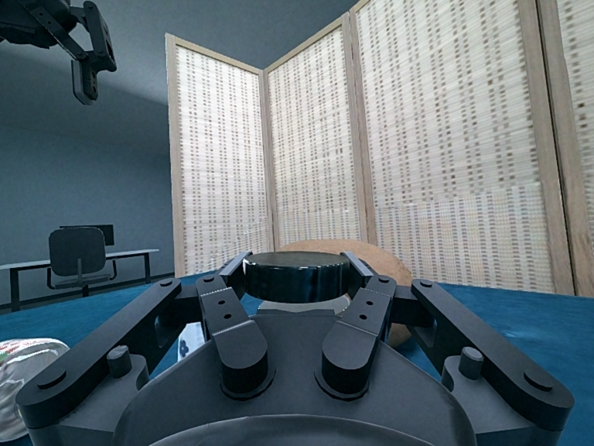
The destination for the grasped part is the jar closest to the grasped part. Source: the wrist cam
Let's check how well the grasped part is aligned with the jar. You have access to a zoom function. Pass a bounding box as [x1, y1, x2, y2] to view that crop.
[230, 220, 420, 410]
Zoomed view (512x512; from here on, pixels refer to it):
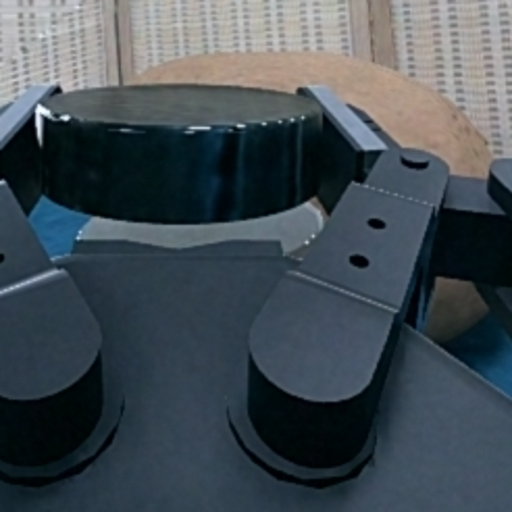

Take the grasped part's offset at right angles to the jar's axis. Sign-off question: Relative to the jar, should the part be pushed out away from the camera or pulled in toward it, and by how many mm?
Out away from the camera, 3 mm

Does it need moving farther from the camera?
Yes.

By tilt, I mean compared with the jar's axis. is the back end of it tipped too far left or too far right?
right

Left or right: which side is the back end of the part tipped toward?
Right
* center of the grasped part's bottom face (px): (178, 174)
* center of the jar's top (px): (199, 219)
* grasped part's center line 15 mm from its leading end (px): (179, 109)
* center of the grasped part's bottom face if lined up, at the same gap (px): (195, 169)
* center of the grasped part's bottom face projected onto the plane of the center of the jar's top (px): (183, 225)
